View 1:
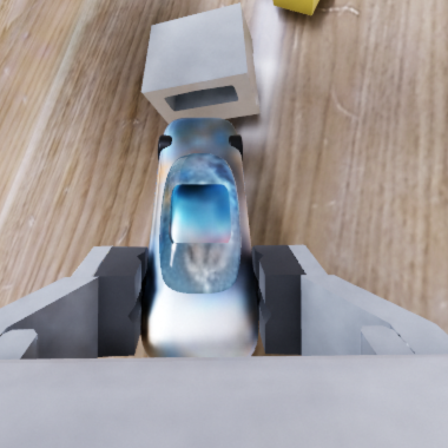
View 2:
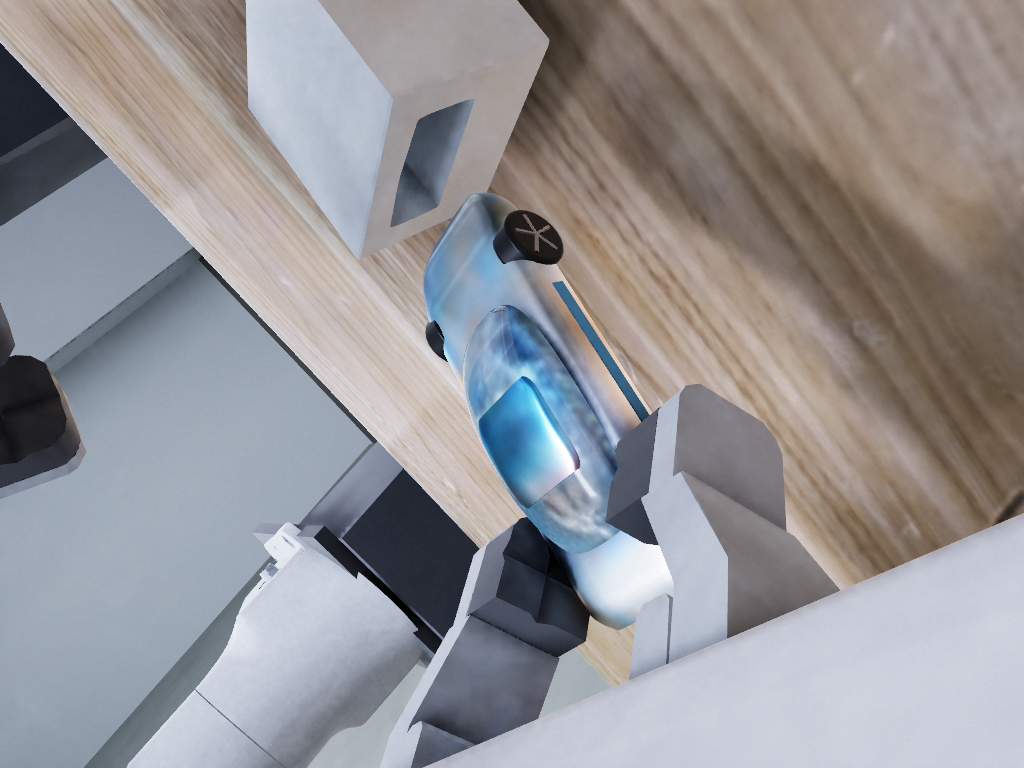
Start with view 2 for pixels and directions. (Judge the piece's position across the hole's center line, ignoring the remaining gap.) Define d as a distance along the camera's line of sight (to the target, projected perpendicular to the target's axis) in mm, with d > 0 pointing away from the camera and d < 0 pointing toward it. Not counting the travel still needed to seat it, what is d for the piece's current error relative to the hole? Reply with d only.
-3.3

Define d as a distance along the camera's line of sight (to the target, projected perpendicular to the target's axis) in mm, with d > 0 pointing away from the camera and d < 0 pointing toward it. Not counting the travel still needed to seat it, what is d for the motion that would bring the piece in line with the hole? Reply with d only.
3.3

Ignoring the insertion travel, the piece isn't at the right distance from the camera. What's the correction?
Move it farther from the camera.

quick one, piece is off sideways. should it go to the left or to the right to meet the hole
to the right

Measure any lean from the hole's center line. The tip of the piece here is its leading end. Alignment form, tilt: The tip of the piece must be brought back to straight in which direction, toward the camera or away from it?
The tip must be brought back 7° toward the camera.

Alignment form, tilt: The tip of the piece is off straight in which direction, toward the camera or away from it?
The tip is off straight by 7° away from the camera.

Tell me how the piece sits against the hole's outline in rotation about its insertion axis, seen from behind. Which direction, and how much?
Clockwise, 18 degrees

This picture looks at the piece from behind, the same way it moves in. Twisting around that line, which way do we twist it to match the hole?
Counterclockwise.

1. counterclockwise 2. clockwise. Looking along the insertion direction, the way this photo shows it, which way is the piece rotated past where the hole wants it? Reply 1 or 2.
2

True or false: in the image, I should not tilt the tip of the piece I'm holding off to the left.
False
